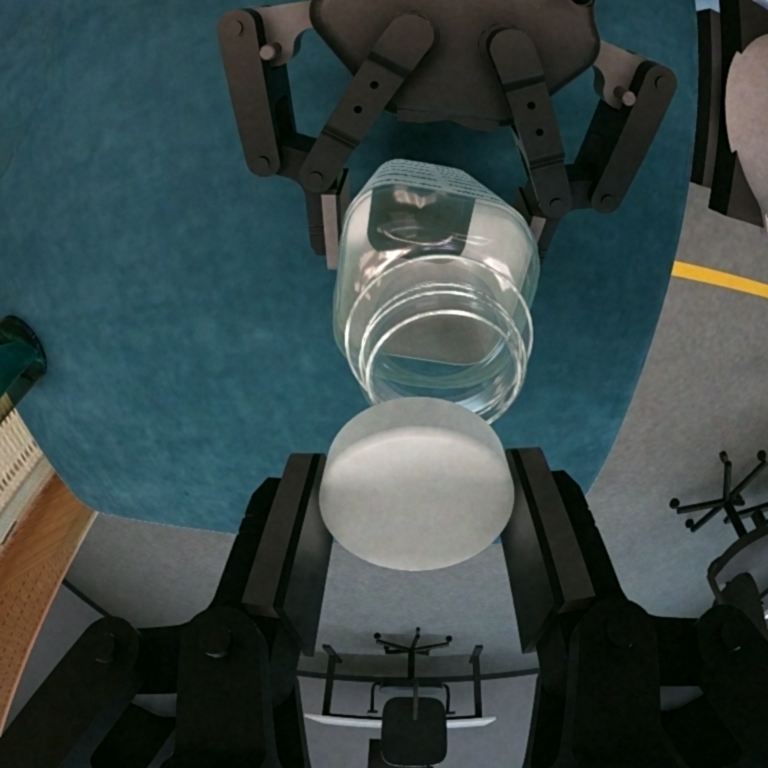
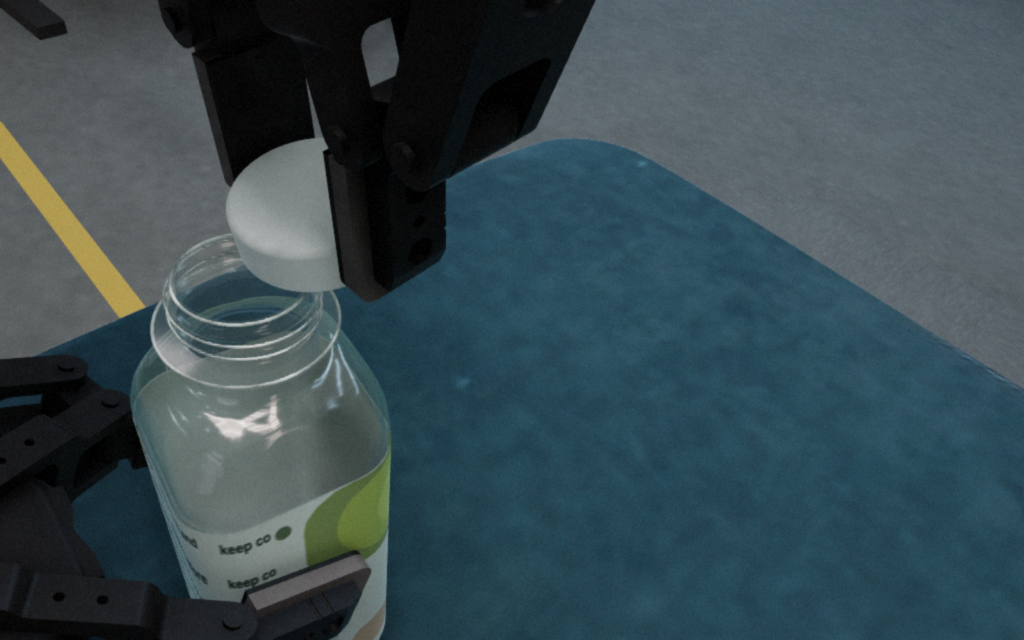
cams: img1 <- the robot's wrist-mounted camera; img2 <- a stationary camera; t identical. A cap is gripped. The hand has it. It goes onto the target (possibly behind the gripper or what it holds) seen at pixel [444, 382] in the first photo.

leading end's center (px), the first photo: (416, 476)
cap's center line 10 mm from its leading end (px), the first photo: (416, 507)
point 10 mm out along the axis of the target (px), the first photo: (448, 414)
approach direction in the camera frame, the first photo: [0.05, -0.59, 0.80]
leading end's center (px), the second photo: (323, 228)
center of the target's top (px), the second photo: (241, 275)
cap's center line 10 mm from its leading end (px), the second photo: (314, 196)
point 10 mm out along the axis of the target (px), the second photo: (237, 242)
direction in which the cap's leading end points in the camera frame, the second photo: [0.02, 0.62, 0.79]
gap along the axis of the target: 8.7 mm
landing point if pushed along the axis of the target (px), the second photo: (324, 257)
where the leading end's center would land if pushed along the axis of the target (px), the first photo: (415, 447)
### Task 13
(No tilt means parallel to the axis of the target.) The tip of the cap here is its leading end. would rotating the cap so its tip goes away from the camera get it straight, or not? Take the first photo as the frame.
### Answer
no
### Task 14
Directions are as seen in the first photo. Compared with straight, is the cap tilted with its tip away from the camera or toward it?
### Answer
It's tilted with its tip away from the camera.
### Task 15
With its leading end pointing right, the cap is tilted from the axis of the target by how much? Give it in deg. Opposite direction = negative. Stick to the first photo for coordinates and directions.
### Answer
-1
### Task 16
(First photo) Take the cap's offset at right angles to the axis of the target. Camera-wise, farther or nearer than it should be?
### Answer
Farther
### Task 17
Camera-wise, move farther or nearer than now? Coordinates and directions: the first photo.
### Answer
Nearer
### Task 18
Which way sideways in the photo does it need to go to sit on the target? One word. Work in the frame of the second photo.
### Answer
left
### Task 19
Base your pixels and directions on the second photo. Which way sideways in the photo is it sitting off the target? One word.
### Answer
right
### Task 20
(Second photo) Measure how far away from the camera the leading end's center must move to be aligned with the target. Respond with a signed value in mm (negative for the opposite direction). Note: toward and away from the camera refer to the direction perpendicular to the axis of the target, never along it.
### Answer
-4.4
